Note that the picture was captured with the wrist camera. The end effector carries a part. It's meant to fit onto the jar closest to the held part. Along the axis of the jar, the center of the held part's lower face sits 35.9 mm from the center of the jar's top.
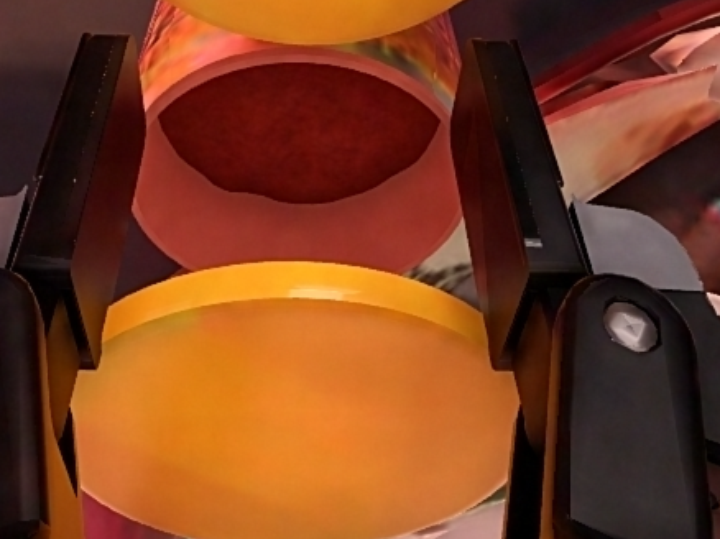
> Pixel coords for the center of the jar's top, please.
[298, 190]
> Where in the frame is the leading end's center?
[291, 411]
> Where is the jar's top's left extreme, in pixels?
[123, 187]
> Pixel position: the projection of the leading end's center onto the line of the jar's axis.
[293, 393]
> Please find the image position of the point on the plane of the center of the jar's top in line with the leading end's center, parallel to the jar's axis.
[296, 209]
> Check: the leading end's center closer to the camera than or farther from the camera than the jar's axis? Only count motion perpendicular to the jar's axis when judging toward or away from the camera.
Farther
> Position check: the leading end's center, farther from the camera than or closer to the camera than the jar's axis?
Farther
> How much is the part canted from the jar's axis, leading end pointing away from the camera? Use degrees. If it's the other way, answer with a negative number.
0
